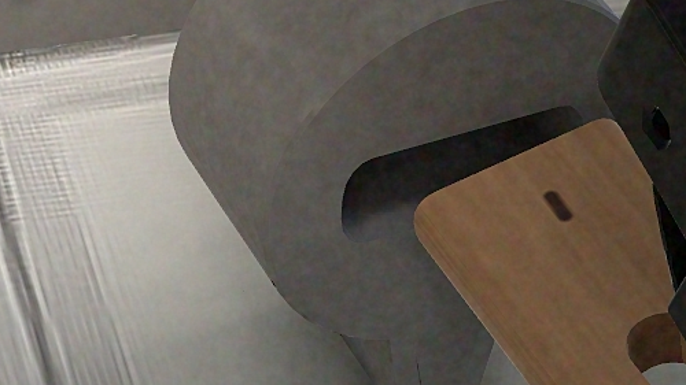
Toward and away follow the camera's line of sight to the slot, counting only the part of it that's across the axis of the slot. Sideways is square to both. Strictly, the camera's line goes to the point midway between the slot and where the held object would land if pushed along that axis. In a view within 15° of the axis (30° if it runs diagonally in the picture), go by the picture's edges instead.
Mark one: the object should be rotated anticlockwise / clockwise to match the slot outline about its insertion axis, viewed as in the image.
clockwise

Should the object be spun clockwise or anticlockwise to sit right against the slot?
clockwise

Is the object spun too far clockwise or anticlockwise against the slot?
anticlockwise

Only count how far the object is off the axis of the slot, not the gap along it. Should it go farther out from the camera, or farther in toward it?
Farther out from the camera, 3 mm.

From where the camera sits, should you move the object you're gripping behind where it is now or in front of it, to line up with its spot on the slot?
Behind

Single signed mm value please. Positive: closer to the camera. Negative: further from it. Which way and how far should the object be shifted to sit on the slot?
-3

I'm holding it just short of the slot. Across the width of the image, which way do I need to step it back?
To the left.

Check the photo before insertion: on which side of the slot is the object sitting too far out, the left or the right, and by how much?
The right, 5 mm
